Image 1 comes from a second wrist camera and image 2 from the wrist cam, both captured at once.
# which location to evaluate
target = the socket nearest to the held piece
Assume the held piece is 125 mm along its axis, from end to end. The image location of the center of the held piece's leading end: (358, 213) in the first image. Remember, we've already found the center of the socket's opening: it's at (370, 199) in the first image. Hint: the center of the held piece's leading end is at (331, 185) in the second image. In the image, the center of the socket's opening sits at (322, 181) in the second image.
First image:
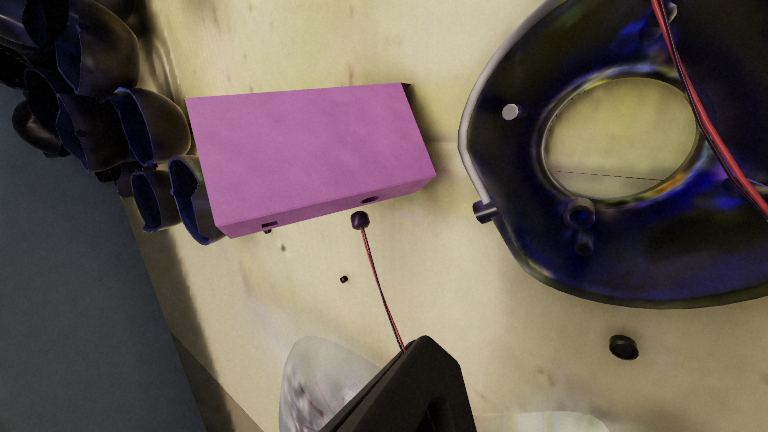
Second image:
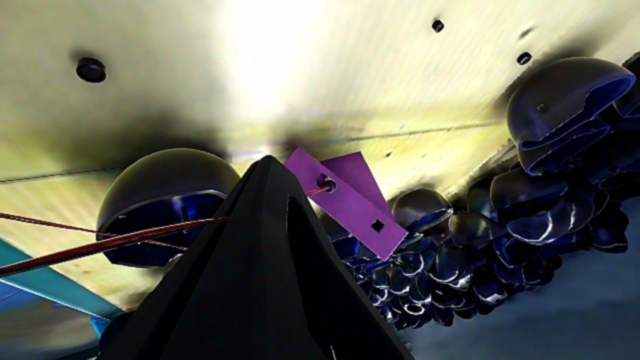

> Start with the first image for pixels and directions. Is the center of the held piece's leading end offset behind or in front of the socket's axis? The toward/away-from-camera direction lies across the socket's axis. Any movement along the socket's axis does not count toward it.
In front
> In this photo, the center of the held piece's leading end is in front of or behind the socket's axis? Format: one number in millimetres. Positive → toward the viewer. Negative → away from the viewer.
0.8
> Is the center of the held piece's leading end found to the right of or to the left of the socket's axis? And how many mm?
Left, 5.6 mm
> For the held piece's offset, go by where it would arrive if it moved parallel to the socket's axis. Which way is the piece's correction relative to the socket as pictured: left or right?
Right
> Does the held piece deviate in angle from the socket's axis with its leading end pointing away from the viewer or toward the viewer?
Away
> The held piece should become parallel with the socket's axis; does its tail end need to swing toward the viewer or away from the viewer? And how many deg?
Away, 14.9°
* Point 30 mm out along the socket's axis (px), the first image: (398, 281)
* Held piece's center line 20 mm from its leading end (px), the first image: (375, 267)
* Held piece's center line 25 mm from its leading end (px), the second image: (315, 189)
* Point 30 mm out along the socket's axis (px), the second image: (308, 167)
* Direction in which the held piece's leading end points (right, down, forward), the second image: [0.28, -0.05, 0.96]
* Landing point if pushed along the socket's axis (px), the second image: (332, 186)
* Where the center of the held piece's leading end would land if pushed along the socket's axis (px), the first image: (355, 204)
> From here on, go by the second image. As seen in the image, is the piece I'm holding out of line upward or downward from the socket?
downward
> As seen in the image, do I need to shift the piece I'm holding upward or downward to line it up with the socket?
upward
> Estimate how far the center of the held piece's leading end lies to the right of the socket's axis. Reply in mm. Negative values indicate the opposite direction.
4.9
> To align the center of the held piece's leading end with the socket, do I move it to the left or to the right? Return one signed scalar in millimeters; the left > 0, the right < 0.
4.9
